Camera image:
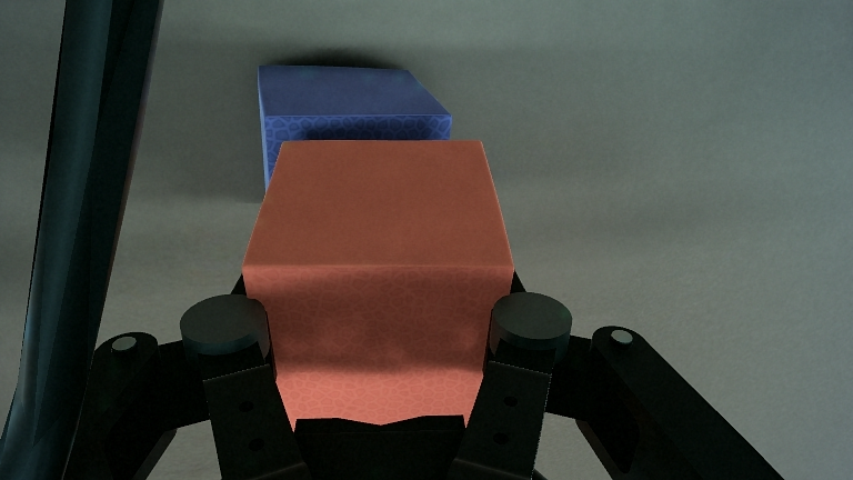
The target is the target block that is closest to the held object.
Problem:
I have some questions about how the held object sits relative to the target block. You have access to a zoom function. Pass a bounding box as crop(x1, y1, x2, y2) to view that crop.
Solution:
crop(170, 10, 580, 420)
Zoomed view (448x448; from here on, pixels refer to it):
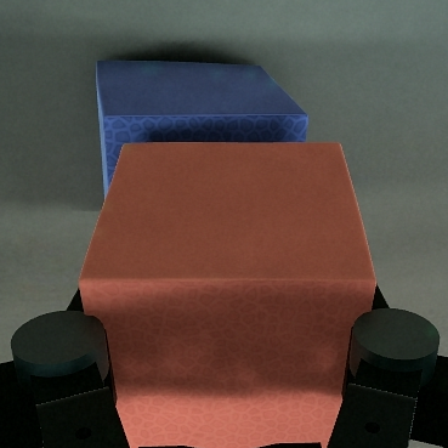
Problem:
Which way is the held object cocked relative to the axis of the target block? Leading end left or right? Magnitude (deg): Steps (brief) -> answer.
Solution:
Leading end at [231, 229]
50 mm back along its center line: [231, 350]
If it were straight, that would be at [272, 328]
The difference has a component of 45.9 px left
At about 4.18 px/mm, that's 45.9 / 4.18 = 11.0 mm
Its tail end leans asin(11.0 / 50) = 13° that way, so its leading end points right
Final answer: right, 13 degrees
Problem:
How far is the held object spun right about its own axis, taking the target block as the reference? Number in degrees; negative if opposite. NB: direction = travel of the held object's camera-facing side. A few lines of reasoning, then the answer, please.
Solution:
Across its leading end, its midline runs from [129, 229] to [330, 230]
Matched to the target block, that would run from [129, 225] to [329, 234]
So it's rolled about 3° left
Final answer: -3
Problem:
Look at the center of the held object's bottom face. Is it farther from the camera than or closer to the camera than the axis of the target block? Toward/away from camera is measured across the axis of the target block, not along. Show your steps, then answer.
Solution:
Leading end at [231, 229], target block at [208, 208]
Gap along the axis ≈ 9.7 mm
Pushed straight on, it lands at [225, 215]
Its miss has a component of 12.4 px farther from the camera
Scale that way ≈ 2.82 px/mm
Offset = 12.4 / 2.82 = 4.4 mm
Final answer: farther
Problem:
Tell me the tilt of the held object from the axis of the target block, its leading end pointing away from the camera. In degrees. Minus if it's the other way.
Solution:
-3
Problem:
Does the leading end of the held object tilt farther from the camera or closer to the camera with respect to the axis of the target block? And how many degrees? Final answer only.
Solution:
closer, 3 degrees
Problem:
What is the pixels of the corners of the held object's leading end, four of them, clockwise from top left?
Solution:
[119, 137], [341, 141], [321, 304], [138, 305]
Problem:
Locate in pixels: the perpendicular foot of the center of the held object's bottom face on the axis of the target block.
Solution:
[213, 223]
